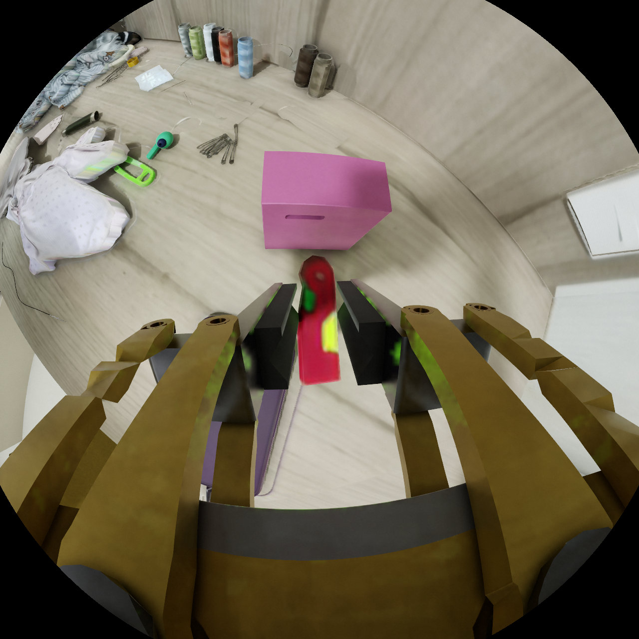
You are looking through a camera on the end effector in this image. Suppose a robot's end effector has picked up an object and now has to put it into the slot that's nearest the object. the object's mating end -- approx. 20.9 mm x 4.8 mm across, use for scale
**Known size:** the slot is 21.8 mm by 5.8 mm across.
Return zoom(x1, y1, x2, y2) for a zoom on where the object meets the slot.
zoom(170, 160, 410, 400)
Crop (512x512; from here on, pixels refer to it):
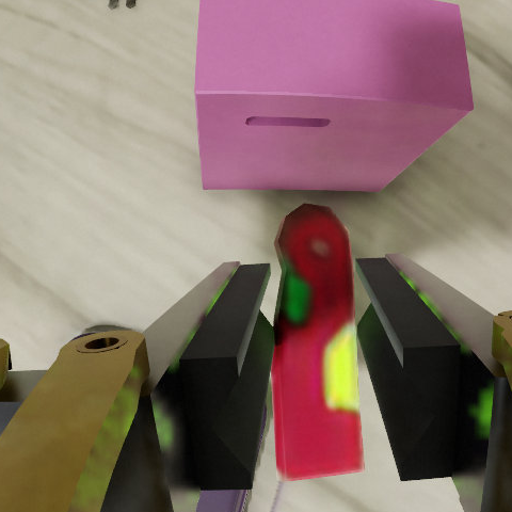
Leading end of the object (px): (312,204)
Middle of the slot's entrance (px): (288,121)
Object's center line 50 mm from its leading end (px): (320,396)
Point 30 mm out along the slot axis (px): (290,234)
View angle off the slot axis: 67°
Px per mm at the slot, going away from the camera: 1.5
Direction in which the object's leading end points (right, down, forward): [-0.04, -1.00, -0.02]
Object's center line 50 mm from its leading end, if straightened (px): (317,397)
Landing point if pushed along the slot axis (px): (309,132)
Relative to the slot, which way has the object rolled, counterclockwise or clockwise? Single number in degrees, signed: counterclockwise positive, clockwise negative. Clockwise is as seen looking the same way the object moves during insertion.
-11
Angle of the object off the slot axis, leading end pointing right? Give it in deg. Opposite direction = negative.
-1
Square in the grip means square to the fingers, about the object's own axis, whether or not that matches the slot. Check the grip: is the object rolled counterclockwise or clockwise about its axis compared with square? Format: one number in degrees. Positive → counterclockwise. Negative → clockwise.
-21
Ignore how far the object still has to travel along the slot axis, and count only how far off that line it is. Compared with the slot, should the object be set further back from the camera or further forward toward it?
Further forward
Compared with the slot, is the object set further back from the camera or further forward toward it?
Further back
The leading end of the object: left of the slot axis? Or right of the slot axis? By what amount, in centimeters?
Right, 0.57 cm
